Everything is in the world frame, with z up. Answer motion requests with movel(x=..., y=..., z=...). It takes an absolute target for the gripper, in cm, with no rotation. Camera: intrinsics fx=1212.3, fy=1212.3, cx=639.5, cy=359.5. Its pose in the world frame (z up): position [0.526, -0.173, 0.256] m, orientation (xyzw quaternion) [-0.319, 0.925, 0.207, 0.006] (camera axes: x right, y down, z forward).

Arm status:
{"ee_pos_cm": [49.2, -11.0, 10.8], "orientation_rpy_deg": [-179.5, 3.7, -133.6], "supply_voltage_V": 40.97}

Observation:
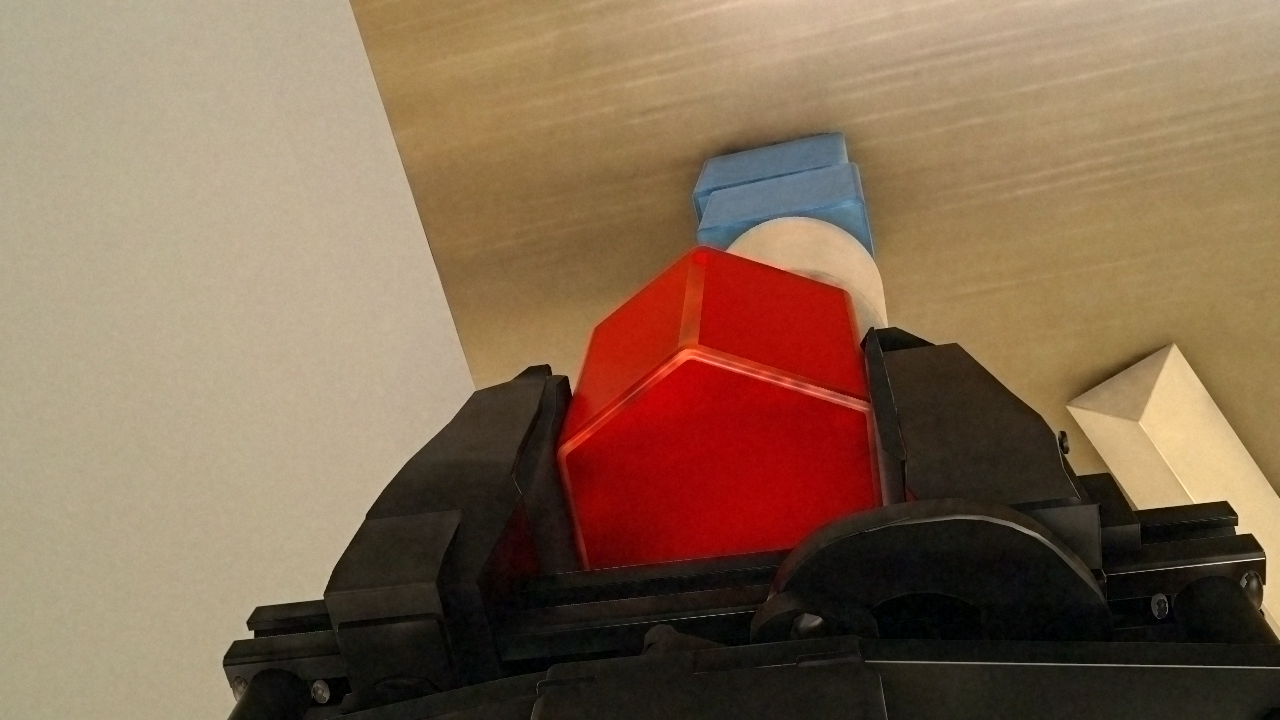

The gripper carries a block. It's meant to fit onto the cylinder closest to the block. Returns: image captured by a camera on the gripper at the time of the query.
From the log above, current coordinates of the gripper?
[49.2, -11.0, 10.8]

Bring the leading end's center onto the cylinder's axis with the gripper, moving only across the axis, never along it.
movel(x=48.6, y=-11.7, z=10.8)
